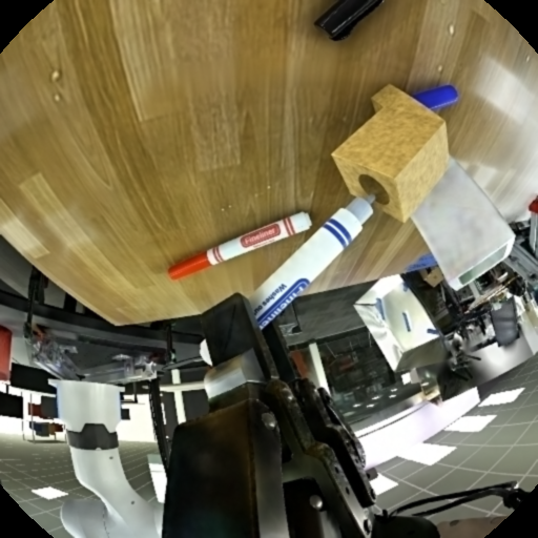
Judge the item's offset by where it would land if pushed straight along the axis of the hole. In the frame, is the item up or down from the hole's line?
It's down from the line in the frame.

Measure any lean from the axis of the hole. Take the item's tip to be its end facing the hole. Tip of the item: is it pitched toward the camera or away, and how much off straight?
Away, 4°

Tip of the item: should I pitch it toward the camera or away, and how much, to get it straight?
Toward, 4°

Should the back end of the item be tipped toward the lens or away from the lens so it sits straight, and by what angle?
Away from the lens, 4°
